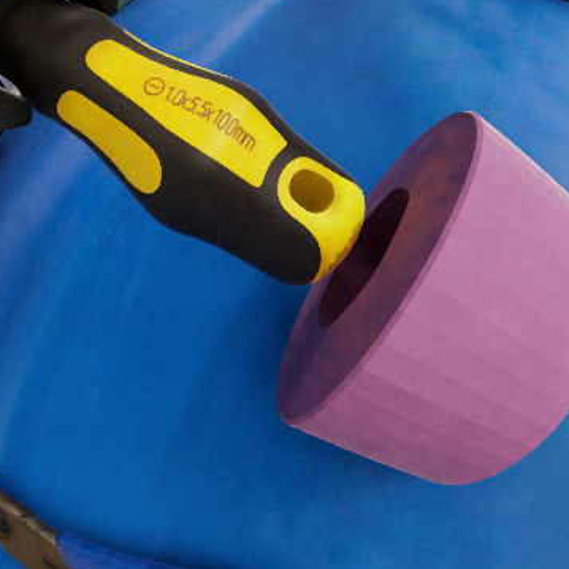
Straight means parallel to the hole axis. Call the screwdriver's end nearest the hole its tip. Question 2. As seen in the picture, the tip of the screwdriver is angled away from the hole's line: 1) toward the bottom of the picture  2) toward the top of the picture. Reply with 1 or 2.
1
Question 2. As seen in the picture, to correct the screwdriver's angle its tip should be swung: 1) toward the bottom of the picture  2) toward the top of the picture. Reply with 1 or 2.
2
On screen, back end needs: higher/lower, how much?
Lower, 2.7°
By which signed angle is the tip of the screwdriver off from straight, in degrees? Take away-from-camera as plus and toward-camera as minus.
+9.9°
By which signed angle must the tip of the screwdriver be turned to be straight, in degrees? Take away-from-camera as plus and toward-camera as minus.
-9.9°
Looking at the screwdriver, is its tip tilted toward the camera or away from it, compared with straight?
away
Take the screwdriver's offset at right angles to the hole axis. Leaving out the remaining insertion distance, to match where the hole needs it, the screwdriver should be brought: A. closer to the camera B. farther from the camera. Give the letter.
A
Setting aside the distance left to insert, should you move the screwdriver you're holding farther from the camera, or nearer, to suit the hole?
Nearer
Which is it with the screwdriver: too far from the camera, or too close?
Too far from the camera, 4 mm.
